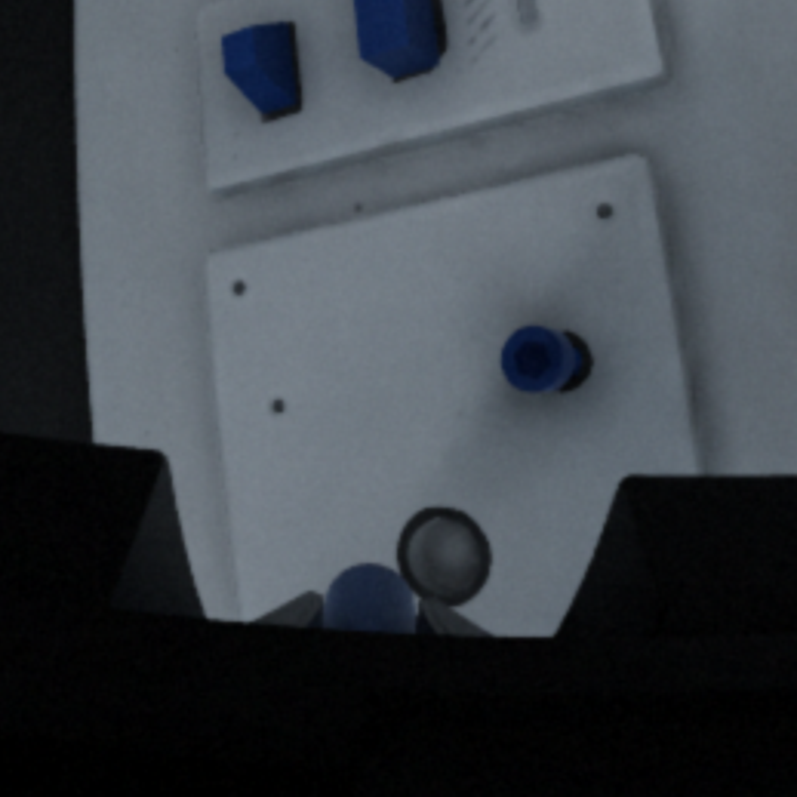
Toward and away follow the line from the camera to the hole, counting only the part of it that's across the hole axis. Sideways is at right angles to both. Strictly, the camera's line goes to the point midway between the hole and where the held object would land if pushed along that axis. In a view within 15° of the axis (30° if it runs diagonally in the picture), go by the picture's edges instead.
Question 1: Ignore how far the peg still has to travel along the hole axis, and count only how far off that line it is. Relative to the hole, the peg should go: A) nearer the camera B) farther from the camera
B
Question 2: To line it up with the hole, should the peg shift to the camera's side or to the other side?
the other side
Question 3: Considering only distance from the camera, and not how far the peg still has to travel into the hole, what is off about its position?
It is too close to the camera
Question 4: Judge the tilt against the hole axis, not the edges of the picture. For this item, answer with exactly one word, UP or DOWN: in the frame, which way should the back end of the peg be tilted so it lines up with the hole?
UP
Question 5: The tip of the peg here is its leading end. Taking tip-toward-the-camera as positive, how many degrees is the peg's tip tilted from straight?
-24 degrees
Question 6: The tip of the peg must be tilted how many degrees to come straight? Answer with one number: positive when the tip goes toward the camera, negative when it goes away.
+24°
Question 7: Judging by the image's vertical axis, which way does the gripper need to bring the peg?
Up
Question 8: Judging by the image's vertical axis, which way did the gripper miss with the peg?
Down
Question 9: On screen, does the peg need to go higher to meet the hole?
Yes
